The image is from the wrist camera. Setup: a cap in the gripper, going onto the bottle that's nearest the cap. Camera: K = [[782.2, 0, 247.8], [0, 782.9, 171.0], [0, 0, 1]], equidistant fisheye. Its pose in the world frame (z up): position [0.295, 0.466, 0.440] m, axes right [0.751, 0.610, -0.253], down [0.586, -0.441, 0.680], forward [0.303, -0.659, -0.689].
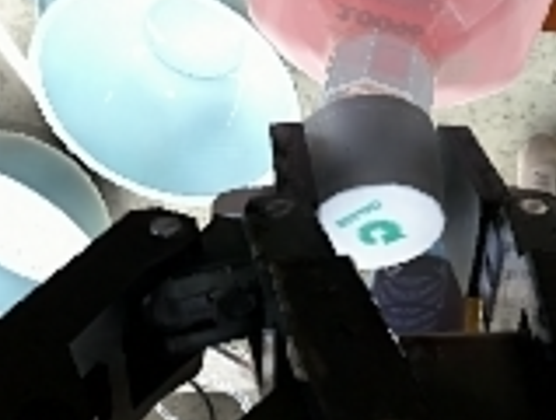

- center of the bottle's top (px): x=369, y=125
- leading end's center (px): x=364, y=146
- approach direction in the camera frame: [0.25, -0.68, 0.69]
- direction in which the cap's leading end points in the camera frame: [0.00, -0.75, 0.66]
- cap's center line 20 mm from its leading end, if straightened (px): x=350, y=210
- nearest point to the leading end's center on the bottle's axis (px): x=364, y=146
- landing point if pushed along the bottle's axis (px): x=369, y=125
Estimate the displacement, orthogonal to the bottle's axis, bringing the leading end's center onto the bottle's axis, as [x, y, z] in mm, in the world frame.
[0.0, -0.1, 0.0]
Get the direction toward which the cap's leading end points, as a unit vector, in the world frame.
[-0.24, -0.10, -0.96]
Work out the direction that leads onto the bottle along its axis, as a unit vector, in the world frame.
[0.00, 0.00, -1.00]
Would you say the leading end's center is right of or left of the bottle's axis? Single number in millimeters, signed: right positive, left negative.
0.1
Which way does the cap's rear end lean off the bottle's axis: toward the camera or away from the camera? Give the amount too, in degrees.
away, 4°
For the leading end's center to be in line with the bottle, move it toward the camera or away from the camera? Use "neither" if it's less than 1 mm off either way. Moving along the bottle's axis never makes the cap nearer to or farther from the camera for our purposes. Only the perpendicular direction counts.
neither
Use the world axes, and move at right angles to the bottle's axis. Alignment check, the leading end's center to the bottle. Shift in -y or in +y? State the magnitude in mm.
-y, 0.1 mm
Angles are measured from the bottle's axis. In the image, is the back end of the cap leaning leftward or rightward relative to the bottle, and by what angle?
Rightward, 15°
